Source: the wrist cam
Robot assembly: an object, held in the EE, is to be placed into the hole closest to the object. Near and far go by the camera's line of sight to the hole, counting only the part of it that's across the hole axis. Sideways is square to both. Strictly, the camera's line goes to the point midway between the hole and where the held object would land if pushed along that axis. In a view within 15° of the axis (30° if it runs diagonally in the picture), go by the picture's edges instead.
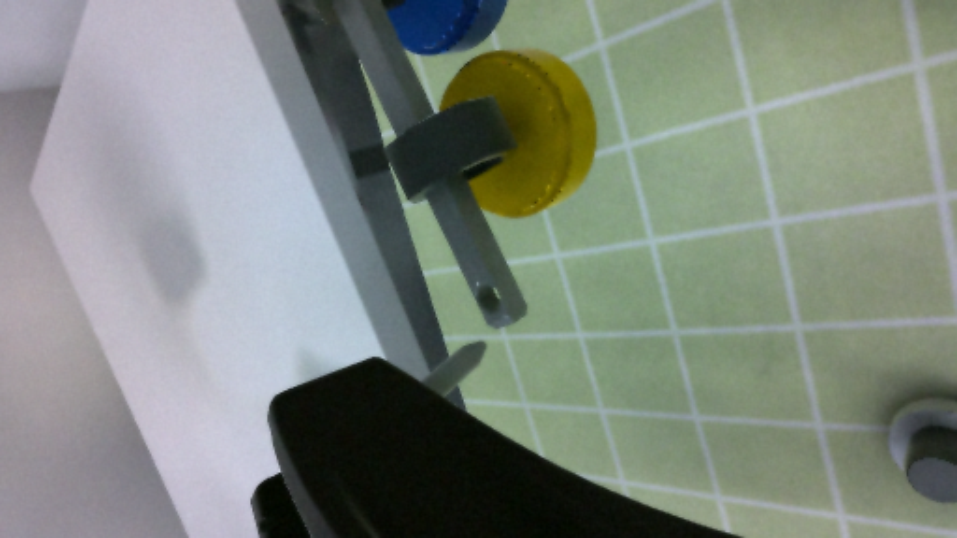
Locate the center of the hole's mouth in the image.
(488, 298)
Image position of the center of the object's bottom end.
(483, 344)
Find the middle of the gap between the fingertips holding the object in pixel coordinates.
(308, 431)
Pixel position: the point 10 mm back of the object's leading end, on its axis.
(457, 367)
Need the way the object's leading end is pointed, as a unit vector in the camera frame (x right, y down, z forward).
[0.54, -0.38, 0.75]
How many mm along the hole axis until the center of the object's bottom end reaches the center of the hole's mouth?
14.1 mm
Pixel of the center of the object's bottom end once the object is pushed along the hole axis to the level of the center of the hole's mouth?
(520, 319)
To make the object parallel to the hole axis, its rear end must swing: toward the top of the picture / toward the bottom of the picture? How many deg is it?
6° up
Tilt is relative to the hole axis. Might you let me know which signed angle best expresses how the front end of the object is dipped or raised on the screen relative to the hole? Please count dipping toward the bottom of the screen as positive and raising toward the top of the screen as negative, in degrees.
-6°
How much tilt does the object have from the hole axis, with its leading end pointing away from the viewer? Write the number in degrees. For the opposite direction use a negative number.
3
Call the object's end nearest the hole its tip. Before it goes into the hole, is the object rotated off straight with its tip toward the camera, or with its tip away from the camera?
It's rotated with its tip away from the camera.
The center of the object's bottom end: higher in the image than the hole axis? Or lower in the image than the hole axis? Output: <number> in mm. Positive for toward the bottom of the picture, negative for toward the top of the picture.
8.4
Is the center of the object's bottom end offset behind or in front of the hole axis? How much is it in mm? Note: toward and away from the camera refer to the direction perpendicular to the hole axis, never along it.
5.7 mm in front
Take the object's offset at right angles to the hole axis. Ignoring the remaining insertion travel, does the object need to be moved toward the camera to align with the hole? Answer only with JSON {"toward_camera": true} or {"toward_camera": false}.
{"toward_camera": false}
